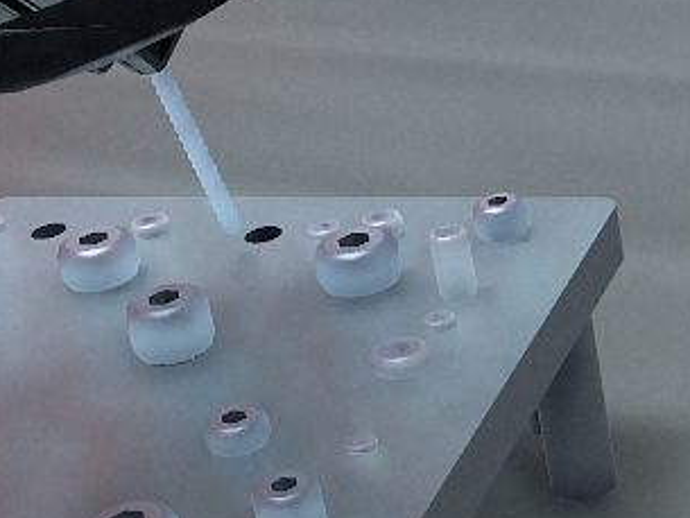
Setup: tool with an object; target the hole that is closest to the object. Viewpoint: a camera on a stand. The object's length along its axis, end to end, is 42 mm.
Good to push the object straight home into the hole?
Not yet. Swing the object's tail end 10 degrees right and 15 degrees farther from the camera, pivoting on its lower end. Move the object 4 mm right and 6 mm farther from the camera. Then guide it straight in.
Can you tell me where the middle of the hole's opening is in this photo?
(263, 234)
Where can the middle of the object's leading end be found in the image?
(234, 227)
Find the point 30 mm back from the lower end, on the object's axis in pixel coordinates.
(163, 81)
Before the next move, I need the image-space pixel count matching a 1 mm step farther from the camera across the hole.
2.5
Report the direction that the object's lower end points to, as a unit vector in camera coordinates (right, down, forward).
[0.36, 0.73, 0.58]
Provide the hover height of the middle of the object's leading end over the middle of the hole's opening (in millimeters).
5 mm
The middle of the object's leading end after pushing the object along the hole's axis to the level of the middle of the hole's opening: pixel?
(240, 256)
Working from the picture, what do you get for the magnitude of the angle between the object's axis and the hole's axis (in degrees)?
18 degrees
